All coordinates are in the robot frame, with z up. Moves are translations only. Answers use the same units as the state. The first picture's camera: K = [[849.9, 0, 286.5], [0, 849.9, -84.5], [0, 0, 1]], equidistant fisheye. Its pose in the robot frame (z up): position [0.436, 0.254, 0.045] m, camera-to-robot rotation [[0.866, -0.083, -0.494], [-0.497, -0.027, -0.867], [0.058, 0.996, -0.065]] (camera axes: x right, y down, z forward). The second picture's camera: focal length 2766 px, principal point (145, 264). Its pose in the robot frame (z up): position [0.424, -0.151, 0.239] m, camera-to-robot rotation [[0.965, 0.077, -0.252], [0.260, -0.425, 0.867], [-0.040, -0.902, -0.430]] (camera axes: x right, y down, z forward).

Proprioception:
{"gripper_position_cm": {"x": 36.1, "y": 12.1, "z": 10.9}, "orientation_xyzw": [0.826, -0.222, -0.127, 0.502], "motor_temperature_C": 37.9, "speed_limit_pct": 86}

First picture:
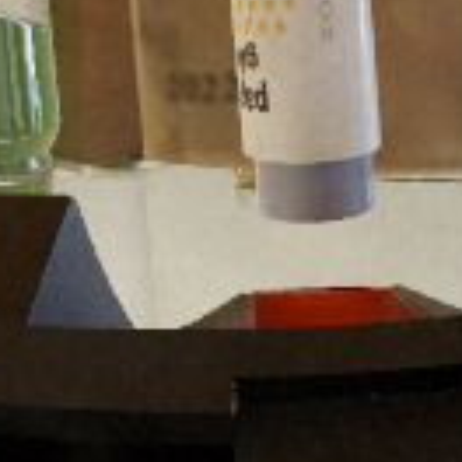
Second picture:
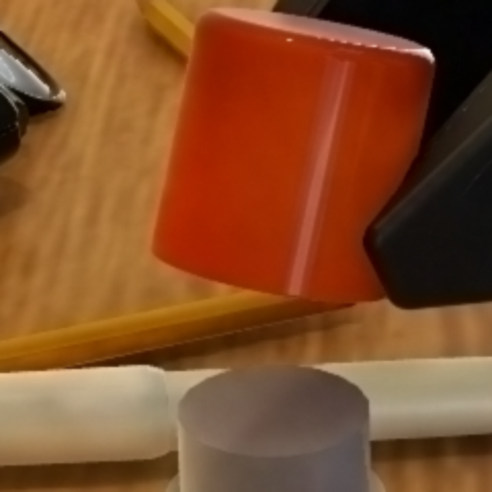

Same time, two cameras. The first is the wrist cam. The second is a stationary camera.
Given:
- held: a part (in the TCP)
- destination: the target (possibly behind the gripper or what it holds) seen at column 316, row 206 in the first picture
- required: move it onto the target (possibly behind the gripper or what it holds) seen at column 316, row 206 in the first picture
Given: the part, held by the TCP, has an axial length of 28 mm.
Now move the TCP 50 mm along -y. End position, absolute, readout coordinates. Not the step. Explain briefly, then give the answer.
Now at {"x": 36.1, "y": 12.1, "z": 10.9}
Move by {"x": 0.0, "y": -5.0, "z": 0.0}
x: 36.1 + 0.0 = 36.1
y: 12.1 - 5.0 = 7.1
z: 10.9 + 0.0 = 10.9
Answer: {"x": 36.1, "y": 7.1, "z": 10.9}
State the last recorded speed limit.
86%
